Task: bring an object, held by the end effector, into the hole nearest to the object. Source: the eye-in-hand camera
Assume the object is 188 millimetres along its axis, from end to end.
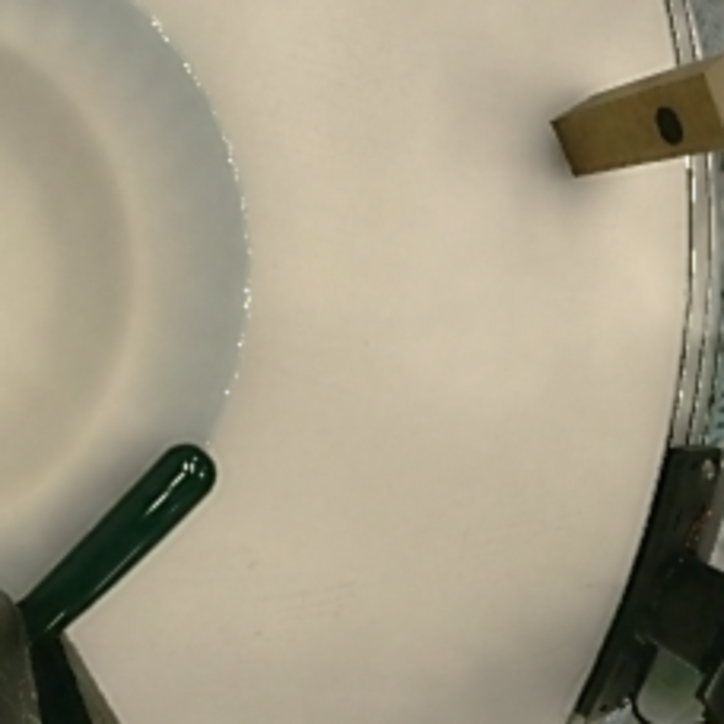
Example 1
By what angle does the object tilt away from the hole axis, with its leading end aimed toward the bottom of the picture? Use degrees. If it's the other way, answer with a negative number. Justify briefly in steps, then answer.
Leading end at (206,452)
50 mm back along its center line: (51,606)
If it were straight, that would be at (16,561)
The difference has a component of 55.7 px toward the bottom of the picture
At about 4.32 px/mm, that's 55.7 / 4.32 = 12.9 mm
Its tail end leans asin(12.9 / 50) = 15° that way, so its leading end points toward the top of the picture
Answer: -15
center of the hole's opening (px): (669,125)
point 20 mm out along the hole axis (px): (650,141)
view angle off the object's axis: 85°
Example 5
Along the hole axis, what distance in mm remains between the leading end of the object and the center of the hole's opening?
Unclear at this size: about 208 to 235 mm. A closer look would settle it.
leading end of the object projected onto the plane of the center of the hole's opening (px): (668,125)
